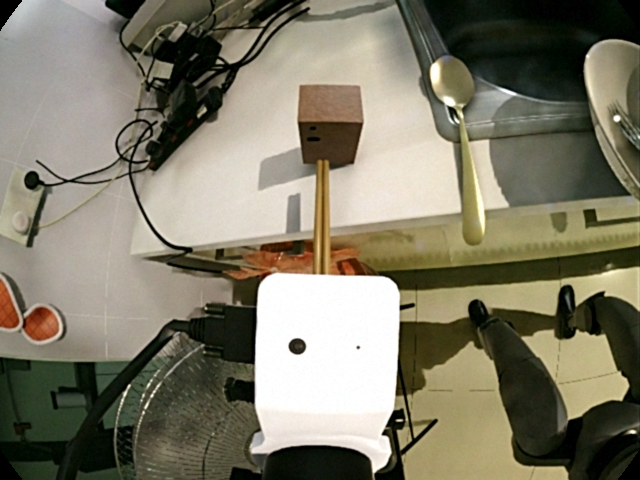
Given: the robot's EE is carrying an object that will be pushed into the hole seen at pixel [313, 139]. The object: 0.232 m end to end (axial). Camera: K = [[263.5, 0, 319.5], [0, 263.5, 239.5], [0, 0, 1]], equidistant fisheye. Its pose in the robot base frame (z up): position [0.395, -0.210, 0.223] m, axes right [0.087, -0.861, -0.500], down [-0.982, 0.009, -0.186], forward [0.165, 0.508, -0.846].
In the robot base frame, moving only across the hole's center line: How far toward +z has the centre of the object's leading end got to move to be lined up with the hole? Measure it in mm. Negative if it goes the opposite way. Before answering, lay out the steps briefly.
Move to the right ≈ -8.2 mm, along [0.08, -0.86, -0.51]
Move away from the viewer ≈ -9.7 mm, along [-0.05, 0.51, -0.86]
z: -8.2 × -0.51 + -9.7 × -0.86 = 12.5 mm
Final answer: 12.5
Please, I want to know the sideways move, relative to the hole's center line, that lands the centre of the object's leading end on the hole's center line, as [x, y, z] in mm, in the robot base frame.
[-0.2, 2.1, 12.5]
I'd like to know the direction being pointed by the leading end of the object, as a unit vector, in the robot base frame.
[1.00, 0.08, 0.02]
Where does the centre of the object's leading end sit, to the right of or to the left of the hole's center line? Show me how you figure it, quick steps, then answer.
Leading end at [322, 161], hole at [313, 139]
Gap along the axis ≈ 16.8 mm
Pushed straight in, it lands at [322, 145]
Its miss has a component of 9.3 px to the right
Scale that way ≈ 1.14 px/mm
Offset = 9.3 / 1.14 = 8.2 mm
Final answer: right
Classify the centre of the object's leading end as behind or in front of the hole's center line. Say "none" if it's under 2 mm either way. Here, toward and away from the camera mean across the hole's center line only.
behind
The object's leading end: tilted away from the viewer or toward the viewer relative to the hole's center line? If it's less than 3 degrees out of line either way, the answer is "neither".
neither
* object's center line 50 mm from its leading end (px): [322, 216]
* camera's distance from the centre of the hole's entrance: 23.3 cm
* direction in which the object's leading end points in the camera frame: [0.01, -0.98, 0.19]
